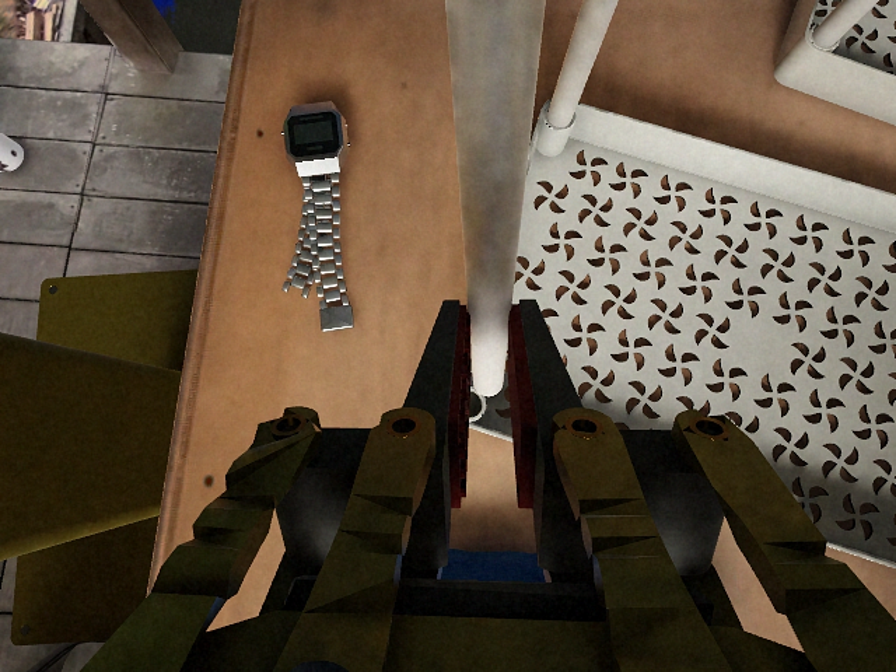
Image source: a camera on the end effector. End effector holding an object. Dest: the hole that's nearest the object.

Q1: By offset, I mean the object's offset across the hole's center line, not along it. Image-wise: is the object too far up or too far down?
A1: Too far up
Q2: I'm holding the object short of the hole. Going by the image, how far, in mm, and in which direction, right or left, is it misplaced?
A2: 7.3 mm, right
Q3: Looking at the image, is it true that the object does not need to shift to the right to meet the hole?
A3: Yes
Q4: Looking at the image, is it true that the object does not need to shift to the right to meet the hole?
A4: Yes
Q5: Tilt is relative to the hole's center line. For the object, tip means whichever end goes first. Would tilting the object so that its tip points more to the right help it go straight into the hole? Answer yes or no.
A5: no
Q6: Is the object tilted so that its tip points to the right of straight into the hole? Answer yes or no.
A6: yes
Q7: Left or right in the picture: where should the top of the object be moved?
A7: Right
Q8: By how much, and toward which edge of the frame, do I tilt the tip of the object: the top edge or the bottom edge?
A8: 12° toward the top edge
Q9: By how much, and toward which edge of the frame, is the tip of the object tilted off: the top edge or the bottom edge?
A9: 12° toward the bottom edge
